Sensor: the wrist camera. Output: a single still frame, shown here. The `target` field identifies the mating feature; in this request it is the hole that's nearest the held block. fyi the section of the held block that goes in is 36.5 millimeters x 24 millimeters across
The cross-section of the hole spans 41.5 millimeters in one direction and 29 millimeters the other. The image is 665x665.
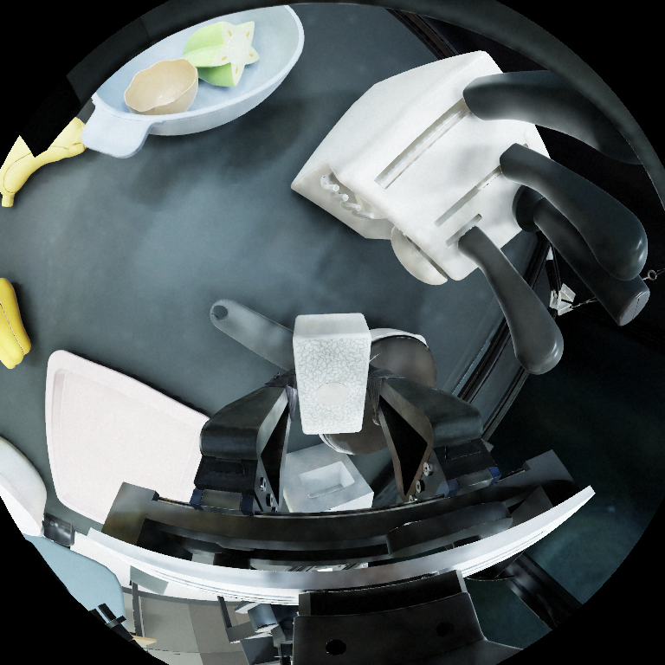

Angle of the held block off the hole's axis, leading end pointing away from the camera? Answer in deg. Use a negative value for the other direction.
9

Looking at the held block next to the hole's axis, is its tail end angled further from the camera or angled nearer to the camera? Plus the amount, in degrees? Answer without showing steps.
9° nearer

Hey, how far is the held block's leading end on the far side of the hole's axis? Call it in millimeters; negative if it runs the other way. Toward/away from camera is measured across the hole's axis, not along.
-8.5

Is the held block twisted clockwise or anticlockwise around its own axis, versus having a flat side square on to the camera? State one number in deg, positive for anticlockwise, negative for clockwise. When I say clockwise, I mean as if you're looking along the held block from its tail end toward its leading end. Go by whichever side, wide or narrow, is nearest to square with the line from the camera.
3

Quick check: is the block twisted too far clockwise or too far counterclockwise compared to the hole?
clockwise
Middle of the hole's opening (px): [326, 479]
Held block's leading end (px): [331, 420]
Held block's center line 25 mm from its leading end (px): [331, 393]
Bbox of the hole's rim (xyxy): [298, 460, 355, 499]
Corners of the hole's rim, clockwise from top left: [298, 474], [341, 460], [355, 482], [309, 499]
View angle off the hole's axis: 36°
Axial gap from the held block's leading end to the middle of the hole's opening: 76.5 mm
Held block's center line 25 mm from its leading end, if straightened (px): [330, 389]
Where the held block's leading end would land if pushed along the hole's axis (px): [333, 486]
